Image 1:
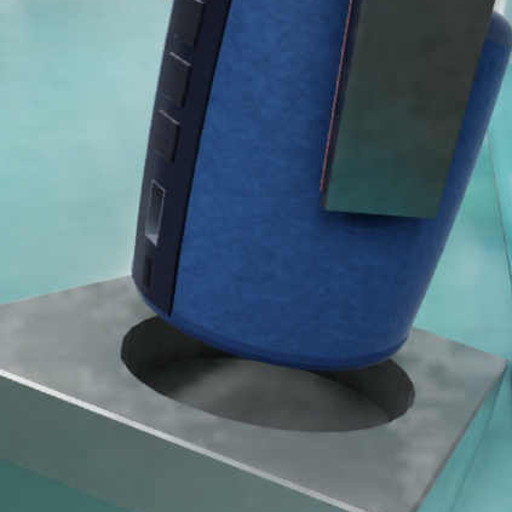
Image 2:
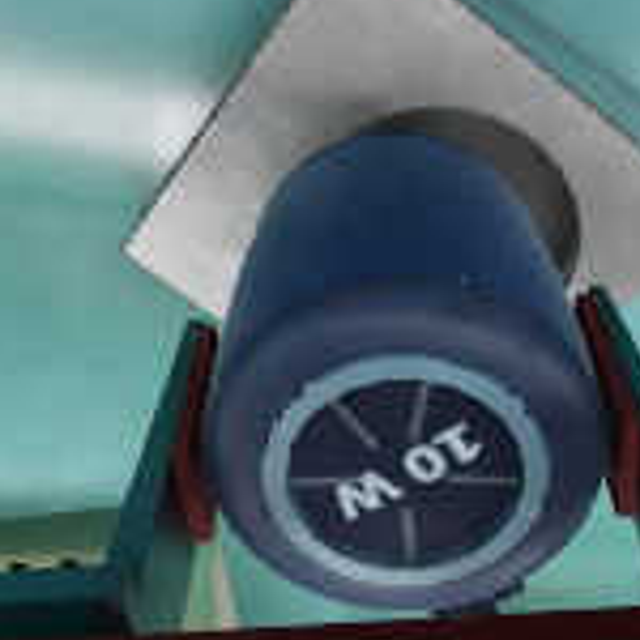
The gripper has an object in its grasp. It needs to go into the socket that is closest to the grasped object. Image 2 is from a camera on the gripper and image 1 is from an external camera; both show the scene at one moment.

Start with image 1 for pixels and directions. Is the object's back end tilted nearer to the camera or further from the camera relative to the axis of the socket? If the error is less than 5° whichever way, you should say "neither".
Nearer

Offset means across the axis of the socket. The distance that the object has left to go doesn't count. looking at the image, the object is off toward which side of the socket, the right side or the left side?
the left side

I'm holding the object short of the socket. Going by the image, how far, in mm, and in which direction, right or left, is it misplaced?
3 mm, left

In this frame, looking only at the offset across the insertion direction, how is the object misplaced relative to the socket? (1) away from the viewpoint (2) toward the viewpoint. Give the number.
1

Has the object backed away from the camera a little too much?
Yes
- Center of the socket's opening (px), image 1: [276, 362]
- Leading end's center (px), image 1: [277, 299]
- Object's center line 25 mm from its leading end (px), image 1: [300, 215]
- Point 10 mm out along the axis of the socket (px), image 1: [284, 327]
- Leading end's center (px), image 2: [392, 263]
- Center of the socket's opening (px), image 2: [438, 241]
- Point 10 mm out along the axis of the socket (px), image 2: [435, 257]
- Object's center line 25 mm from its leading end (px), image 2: [394, 308]
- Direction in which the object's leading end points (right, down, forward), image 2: [0.04, -0.44, 0.90]
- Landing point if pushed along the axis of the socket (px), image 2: [397, 241]
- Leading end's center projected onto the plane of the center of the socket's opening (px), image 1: [268, 345]

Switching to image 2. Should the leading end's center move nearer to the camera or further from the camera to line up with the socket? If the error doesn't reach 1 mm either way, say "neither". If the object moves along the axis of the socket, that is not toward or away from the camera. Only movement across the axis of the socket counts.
Nearer

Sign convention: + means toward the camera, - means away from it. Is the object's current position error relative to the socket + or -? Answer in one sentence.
The error is -.
